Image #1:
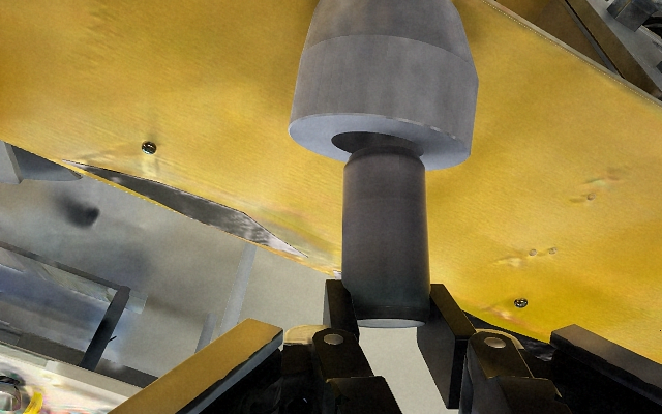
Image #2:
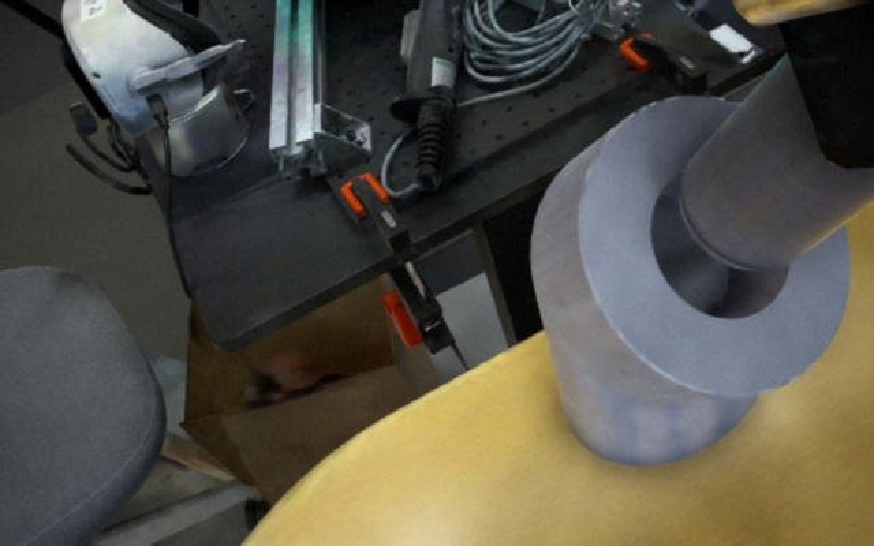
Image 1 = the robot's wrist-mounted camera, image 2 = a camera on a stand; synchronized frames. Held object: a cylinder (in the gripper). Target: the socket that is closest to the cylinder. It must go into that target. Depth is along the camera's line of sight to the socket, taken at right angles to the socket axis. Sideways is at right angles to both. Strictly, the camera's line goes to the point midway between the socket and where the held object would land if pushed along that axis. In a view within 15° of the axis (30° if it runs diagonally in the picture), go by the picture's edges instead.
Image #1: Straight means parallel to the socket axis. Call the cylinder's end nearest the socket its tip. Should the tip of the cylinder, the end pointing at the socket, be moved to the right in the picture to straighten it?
Yes
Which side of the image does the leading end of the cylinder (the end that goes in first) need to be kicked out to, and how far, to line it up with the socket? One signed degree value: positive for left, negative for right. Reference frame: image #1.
-8°
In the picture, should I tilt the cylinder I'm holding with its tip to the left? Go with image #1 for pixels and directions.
No
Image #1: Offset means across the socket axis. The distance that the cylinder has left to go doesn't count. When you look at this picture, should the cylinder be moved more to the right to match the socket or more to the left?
left
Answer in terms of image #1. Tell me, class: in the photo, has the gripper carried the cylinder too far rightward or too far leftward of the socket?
It has carried it too far rightward.
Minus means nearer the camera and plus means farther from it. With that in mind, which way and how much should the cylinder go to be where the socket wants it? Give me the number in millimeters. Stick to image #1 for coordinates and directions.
+2 mm
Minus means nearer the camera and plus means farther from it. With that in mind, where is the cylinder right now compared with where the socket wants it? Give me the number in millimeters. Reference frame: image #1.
-2 mm
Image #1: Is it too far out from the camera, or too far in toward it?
Too far in toward the camera, 2 mm.
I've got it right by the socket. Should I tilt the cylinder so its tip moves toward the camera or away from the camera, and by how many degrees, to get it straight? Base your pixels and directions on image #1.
Tip toward the camera, 10°
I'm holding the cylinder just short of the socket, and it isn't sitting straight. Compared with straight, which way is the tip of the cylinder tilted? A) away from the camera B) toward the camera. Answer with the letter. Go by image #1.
A
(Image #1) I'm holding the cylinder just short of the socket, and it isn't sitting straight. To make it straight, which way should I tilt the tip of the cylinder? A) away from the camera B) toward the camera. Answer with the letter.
B
